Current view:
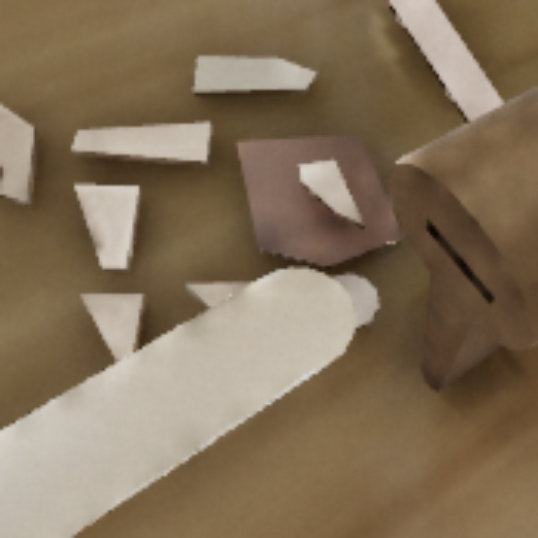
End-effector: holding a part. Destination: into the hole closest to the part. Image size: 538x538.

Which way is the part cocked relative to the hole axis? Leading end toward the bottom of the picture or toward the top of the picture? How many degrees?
1° up

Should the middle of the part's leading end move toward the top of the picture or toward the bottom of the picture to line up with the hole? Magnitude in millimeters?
3.6 mm down

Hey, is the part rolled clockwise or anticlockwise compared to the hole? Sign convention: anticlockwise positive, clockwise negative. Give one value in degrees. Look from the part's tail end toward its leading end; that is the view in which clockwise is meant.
-10

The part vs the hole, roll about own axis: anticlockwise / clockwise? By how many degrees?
10° clockwise

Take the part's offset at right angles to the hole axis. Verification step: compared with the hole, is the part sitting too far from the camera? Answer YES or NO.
YES

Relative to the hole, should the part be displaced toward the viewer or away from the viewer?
Toward the viewer

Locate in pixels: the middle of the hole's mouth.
(459, 262)

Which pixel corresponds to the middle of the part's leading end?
(344, 291)

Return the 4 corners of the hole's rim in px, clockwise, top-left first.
(427, 217), (494, 297), (491, 305), (425, 228)

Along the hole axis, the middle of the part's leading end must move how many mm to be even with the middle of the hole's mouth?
10.7 mm

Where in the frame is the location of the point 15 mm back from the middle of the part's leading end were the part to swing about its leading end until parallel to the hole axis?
(195, 381)

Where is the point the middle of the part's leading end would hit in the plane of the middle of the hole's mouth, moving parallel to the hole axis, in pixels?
(434, 236)

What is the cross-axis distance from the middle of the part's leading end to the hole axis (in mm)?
4.1

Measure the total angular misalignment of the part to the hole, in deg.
1
